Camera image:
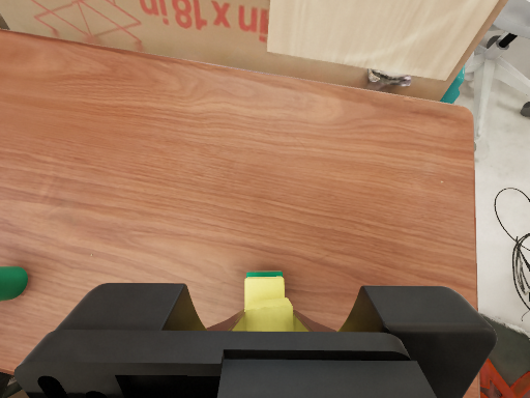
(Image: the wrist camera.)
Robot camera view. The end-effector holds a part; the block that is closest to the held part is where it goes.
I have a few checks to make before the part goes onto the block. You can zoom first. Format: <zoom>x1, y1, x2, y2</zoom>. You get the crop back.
<zoom>160, 198, 360, 398</zoom>
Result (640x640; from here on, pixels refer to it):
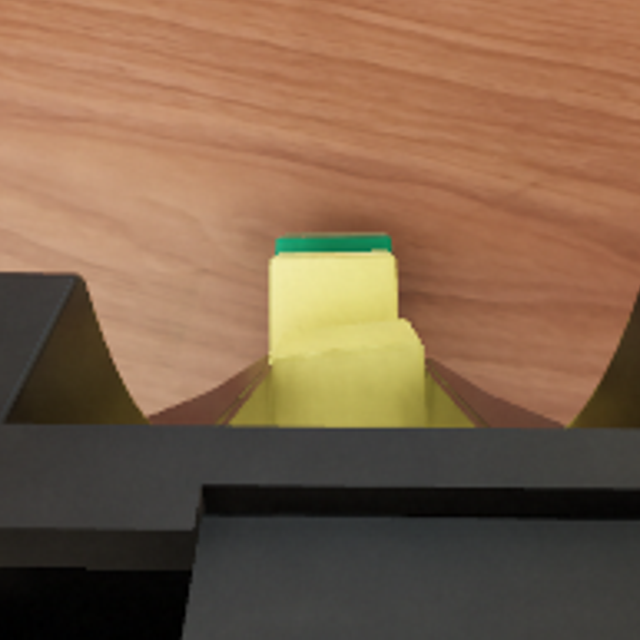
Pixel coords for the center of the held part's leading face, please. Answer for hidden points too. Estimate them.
(349, 399)
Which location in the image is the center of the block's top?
(335, 402)
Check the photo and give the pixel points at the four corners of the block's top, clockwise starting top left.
(269, 257), (396, 255), (408, 561), (268, 563)
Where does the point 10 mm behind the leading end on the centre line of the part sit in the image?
(350, 411)
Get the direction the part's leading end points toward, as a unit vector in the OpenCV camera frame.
[0.01, 0.24, 0.97]
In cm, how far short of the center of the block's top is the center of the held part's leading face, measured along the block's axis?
Unclear when looking along the axis: roughly 0.00 to 0.90 cm. A look from the side would help.
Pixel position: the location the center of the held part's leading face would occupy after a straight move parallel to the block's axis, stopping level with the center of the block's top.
(349, 397)
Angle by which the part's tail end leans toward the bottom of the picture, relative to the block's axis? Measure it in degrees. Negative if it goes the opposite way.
1
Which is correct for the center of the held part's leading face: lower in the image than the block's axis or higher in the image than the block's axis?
higher
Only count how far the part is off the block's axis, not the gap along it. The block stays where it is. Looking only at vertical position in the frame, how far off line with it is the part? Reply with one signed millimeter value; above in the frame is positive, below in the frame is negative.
+1.0 mm
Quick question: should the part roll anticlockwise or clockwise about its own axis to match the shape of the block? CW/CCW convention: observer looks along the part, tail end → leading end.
clockwise
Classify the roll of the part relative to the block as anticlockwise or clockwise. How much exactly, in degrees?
anticlockwise, 4 deg
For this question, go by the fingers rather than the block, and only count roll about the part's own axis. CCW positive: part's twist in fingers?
+5°
